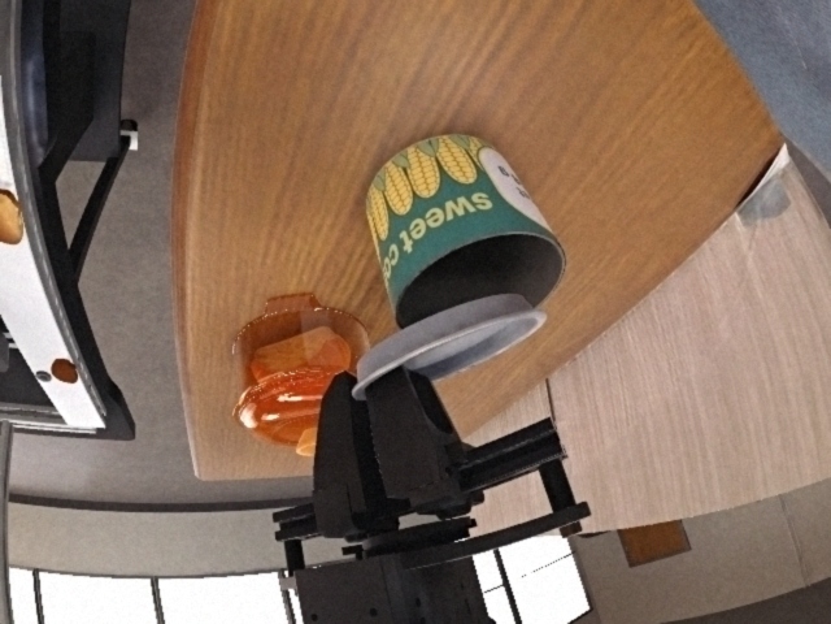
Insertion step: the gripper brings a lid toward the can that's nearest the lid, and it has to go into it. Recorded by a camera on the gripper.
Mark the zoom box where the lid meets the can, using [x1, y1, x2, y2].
[190, 70, 670, 550]
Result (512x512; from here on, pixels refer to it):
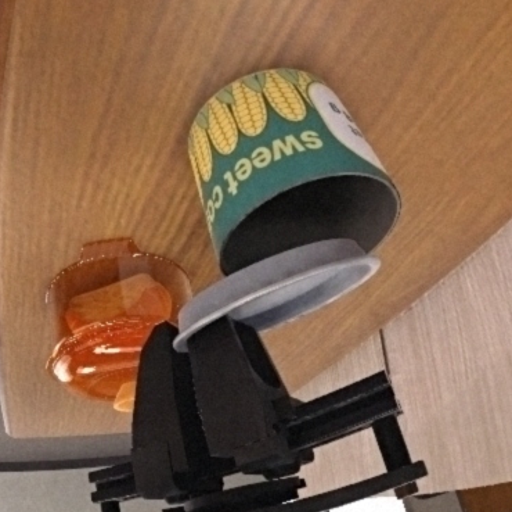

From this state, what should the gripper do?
Swing the lid's rear end 3° to the left and 15° nearer to the camera, pivoting on its leading end. Move the lid 18.2 mm to the right and 6.7 mm further from the camera. Then guide it straight in.

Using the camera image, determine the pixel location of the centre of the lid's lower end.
[269, 285]

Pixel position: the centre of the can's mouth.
[313, 239]

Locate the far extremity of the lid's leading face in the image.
[279, 300]

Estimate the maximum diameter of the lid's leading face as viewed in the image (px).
196

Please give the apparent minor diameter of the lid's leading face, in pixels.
44

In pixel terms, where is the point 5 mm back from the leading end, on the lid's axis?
[275, 300]

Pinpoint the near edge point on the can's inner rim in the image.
[297, 182]

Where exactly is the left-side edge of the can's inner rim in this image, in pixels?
[226, 273]

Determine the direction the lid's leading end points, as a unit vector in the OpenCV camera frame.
[-0.36, -0.88, 0.30]

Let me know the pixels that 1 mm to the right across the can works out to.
3.0

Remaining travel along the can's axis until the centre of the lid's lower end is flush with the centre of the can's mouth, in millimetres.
13.7 mm

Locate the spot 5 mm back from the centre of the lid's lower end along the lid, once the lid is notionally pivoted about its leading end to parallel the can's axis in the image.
[274, 299]

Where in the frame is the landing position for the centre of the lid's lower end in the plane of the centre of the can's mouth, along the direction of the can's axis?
[257, 249]
